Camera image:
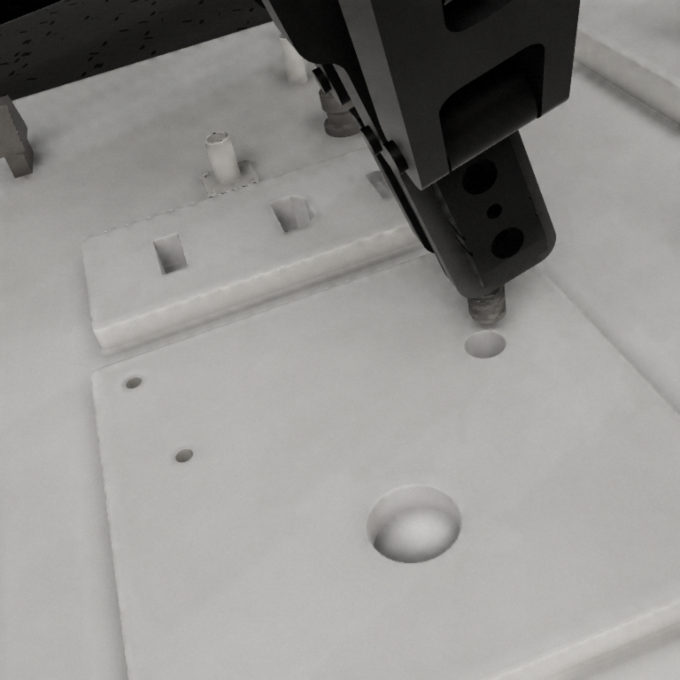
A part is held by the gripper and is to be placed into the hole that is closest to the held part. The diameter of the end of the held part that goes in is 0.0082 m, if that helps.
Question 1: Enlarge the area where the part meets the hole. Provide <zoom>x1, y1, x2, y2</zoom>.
<zoom>420, 260, 530, 370</zoom>
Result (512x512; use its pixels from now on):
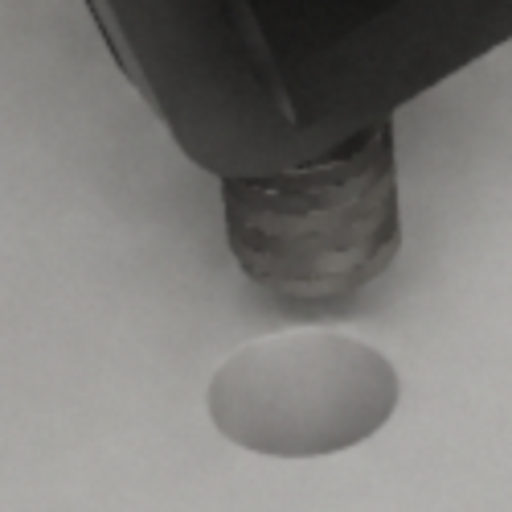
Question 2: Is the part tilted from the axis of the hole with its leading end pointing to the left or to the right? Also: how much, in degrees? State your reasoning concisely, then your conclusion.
Leading end at (314, 240)
10 mm back along its center line: (298, 74)
If it were straight, that would be at (297, 73)
The difference has a component of 0.8 px to the right
At about 21.83 px/mm, that's 0.8 / 21.83 = 0.0 mm
Its upper end leans asin(0.0 / 10) = 0° that way
Final answer: 0°
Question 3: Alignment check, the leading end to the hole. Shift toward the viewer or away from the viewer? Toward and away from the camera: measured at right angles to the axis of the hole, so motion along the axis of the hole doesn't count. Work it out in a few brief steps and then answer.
Leading end at (314, 240), hole at (301, 390)
Gap along the axis ≈ 4.4 mm
Pushed straight in, it lands at (321, 310)
Its miss has a component of 77.9 px away from the viewer
Scale that way ≈ 13.62 px/mm
Offset = 77.9 / 13.62 = 5.7 mm
Final answer: toward
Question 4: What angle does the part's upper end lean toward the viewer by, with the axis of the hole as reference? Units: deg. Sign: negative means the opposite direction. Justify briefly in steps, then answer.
If it were straight, the part would be seen about 51° from end-on
It's seen about 51° from end-on
Its upper end leans 51 - 51 = 0°
Final answer: 0
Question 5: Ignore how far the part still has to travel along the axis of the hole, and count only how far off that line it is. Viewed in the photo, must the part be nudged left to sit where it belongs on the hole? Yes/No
Yes
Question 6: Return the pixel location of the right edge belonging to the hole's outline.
(396, 381)
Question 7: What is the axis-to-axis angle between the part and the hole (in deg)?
0°
